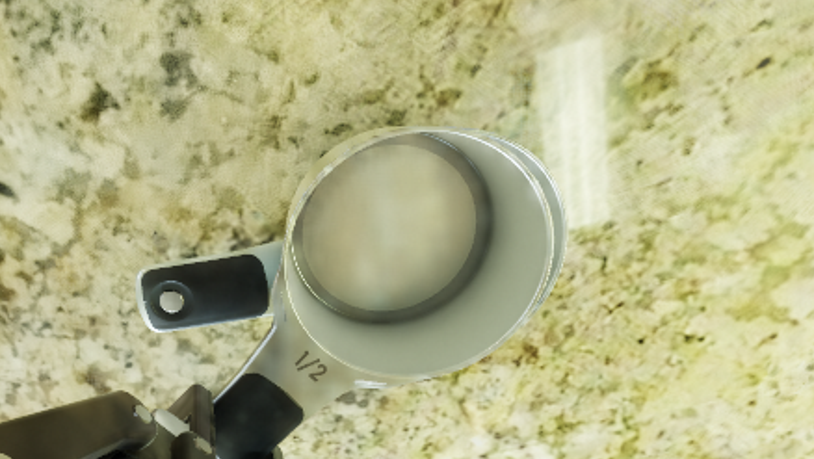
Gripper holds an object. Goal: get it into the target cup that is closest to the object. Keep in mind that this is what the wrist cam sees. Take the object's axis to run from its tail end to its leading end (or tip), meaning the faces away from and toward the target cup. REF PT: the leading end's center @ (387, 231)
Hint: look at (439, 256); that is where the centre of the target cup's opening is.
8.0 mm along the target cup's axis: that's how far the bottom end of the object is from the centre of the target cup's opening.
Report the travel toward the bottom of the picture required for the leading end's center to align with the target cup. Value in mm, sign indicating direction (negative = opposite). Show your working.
Leading end at (387, 231), target cup at (439, 256)
Gap along the axis ≈ 8.0 mm
Pushed straight in, it lands at (381, 224)
Its miss has a component of 32.3 px toward the top of the picture
Scale that way ≈ 2.81 px/mm
Offset = 32.3 / 2.81 = 11.5 mm
Final answer: 11.5
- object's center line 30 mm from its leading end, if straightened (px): (415, 262)
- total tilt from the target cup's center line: 3 degrees
